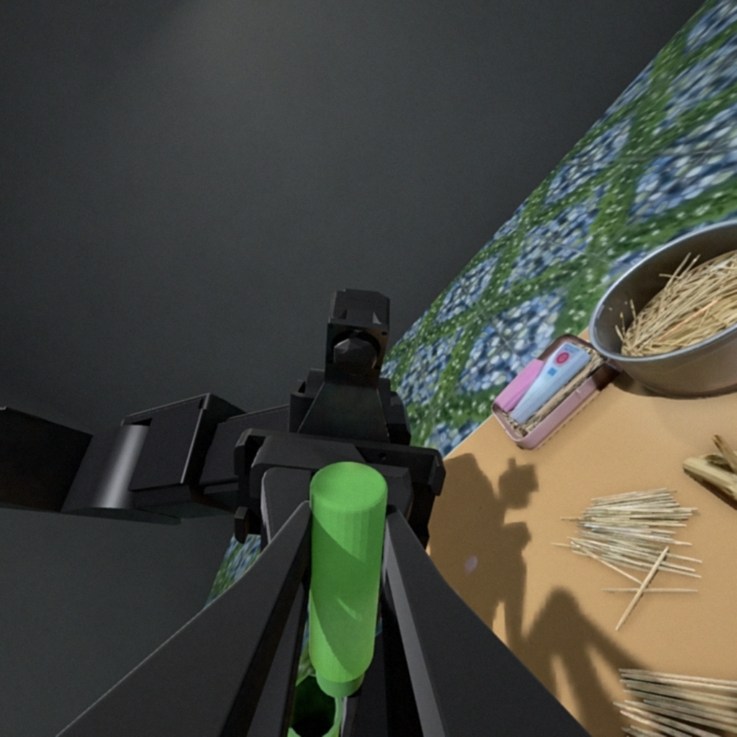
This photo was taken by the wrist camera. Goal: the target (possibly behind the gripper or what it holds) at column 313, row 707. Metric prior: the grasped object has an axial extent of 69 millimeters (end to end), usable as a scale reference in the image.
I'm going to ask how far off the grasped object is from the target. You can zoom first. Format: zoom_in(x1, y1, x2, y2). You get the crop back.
zoom_in(200, 487, 450, 737)
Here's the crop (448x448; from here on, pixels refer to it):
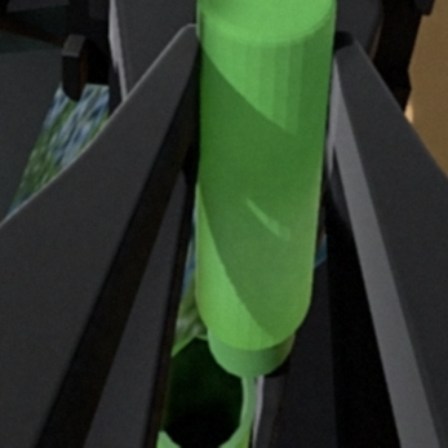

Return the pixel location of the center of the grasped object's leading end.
[251, 328]

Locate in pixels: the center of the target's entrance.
[202, 394]

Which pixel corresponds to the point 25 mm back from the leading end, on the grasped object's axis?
[256, 222]

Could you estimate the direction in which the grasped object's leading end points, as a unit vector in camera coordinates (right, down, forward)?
[-0.06, 0.94, 0.34]

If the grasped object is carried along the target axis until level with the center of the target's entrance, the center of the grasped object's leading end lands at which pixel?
[241, 388]

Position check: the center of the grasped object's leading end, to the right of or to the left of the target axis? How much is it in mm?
6.6 mm right

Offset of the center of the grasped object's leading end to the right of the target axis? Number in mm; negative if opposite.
6.6

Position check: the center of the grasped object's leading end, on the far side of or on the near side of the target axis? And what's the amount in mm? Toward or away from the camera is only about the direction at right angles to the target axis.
2.0 mm to the far side

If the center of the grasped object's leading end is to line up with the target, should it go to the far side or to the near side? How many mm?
2.0 mm to the near side

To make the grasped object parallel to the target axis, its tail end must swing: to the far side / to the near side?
Near side

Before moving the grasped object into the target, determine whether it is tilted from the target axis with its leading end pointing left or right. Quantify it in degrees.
4.7° right

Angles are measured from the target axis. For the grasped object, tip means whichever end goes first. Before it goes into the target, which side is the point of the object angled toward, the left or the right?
It's angled toward the right.
